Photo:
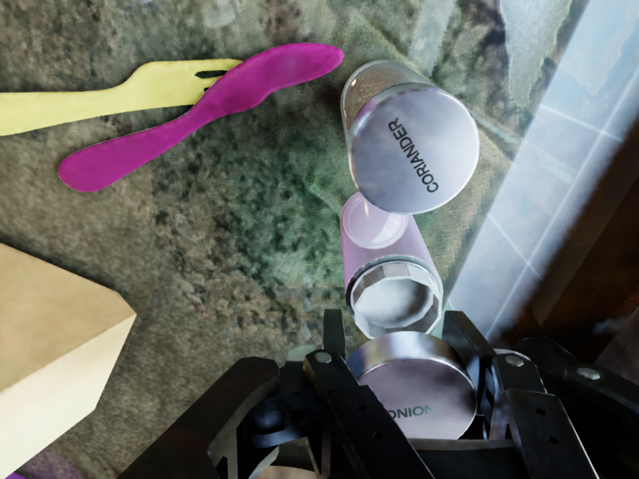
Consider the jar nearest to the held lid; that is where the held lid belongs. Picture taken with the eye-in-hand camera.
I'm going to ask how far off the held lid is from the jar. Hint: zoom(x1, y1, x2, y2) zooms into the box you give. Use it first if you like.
zoom(260, 210, 520, 470)
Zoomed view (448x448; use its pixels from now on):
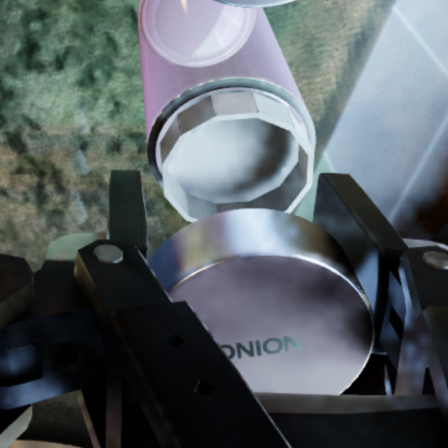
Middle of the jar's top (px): (237, 175)
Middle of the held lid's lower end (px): (244, 296)
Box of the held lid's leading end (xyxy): [136, 208, 353, 374]
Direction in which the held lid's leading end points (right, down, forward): [0.00, -0.41, 0.91]
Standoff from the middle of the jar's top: 36 mm
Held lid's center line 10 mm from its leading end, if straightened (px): (253, 339)
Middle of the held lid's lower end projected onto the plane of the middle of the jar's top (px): (219, 178)
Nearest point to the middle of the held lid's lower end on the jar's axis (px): (266, 292)
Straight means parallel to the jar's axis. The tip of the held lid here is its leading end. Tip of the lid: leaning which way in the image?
Left
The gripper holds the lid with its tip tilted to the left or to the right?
The tip is tilted to the left.
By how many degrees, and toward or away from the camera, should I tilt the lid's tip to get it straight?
5 degrees, toward the camera.
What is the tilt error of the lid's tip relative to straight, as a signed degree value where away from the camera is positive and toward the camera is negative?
+5°
